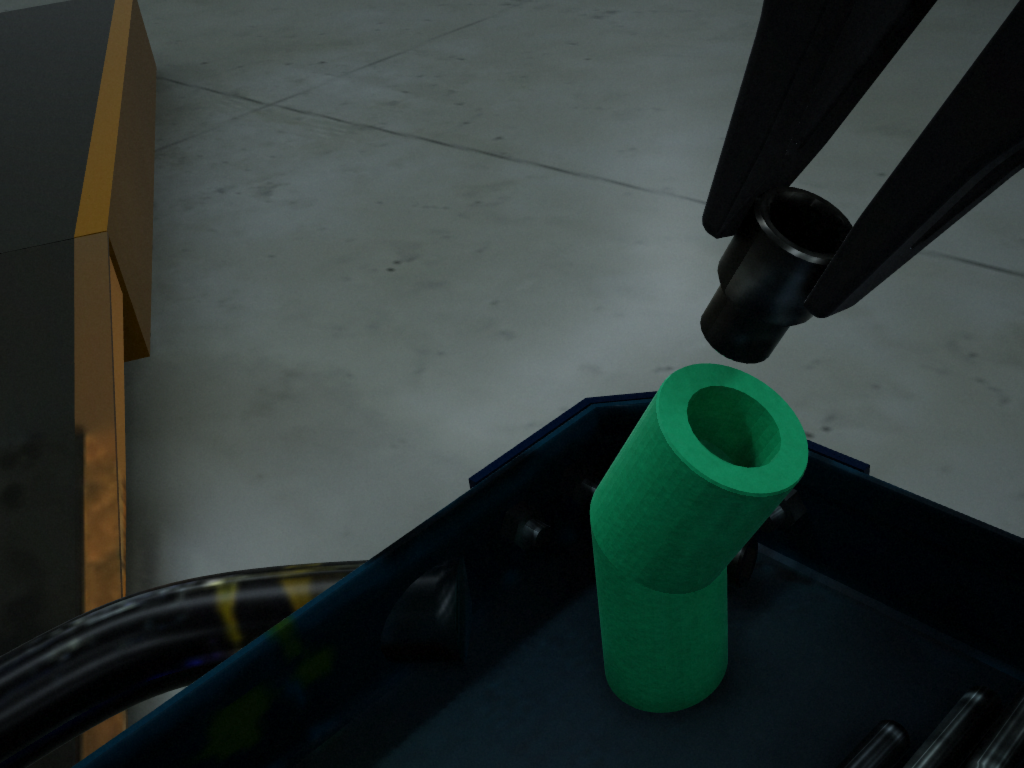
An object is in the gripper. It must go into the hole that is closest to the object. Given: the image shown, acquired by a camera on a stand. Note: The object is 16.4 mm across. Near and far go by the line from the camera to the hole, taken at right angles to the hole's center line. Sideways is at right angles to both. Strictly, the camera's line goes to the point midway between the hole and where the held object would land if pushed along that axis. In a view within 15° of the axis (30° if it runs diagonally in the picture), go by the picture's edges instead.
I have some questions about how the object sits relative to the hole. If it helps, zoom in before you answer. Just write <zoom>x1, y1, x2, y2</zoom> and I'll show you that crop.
<zoom>490, 200, 920, 630</zoom>
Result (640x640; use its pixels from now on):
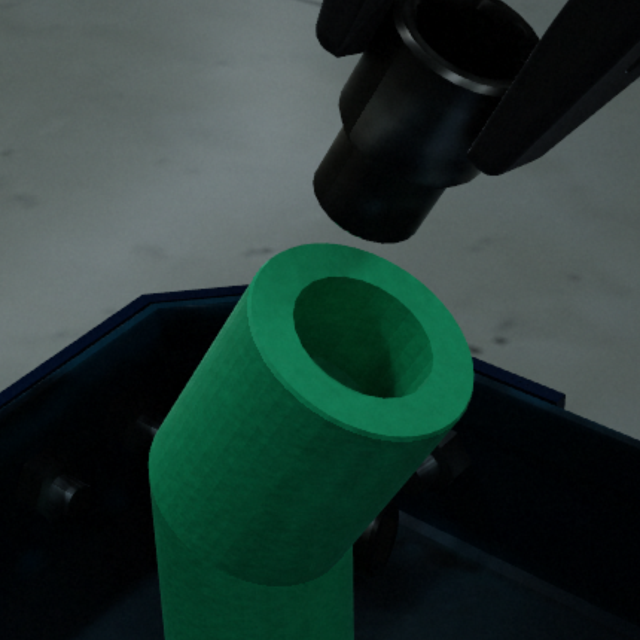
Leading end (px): (364, 202)
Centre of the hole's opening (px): (363, 335)
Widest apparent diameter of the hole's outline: 155 px
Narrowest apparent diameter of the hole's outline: 102 px
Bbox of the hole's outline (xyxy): [292, 276, 433, 398]
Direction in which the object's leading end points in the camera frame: [-0.28, 0.63, 0.72]
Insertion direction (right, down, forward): [-0.30, 0.63, 0.72]
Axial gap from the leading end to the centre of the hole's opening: 19.6 mm
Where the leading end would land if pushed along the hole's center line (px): (290, 313)

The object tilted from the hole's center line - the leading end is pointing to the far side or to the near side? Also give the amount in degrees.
Far side, 1°
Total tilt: 1°
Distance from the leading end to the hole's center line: 9.3 mm
